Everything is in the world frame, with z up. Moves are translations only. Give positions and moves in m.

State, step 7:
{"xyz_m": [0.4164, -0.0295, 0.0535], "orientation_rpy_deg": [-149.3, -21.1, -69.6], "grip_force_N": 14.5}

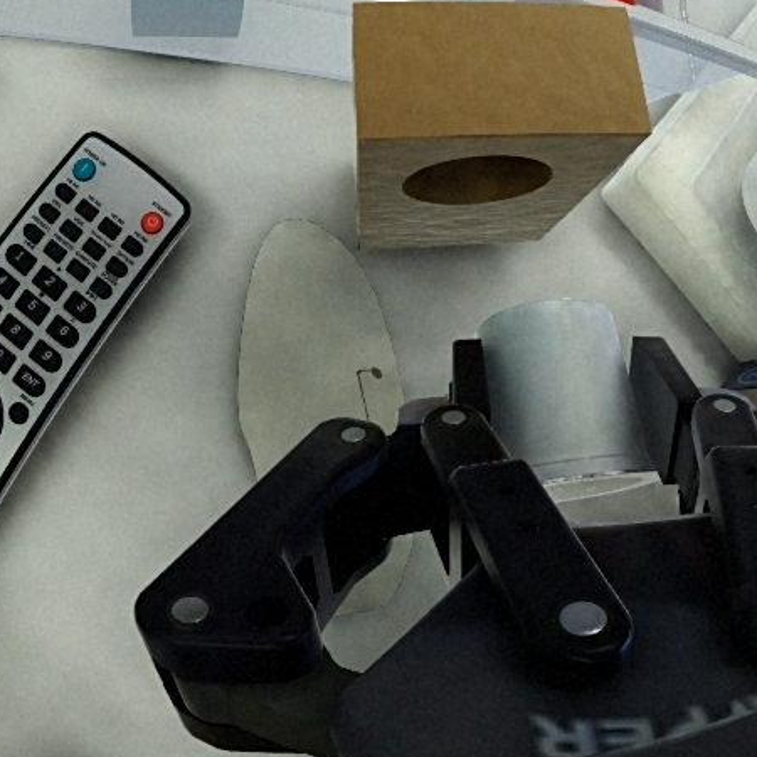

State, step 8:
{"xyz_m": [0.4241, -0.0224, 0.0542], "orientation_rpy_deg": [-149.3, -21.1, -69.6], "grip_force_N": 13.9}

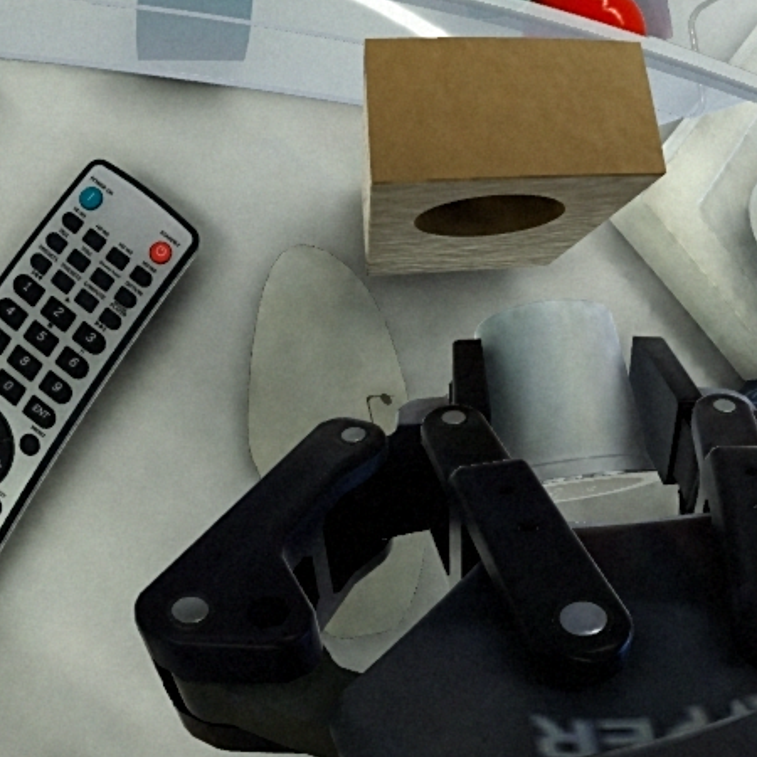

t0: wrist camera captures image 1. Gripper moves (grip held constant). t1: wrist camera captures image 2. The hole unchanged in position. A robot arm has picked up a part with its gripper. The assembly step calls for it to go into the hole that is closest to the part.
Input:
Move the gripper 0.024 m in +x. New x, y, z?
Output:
[0.4481, -0.0224, 0.0542]
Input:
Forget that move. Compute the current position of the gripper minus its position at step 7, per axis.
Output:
[0.0077, 0.0071, 0.0007]
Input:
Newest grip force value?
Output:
13.9 N
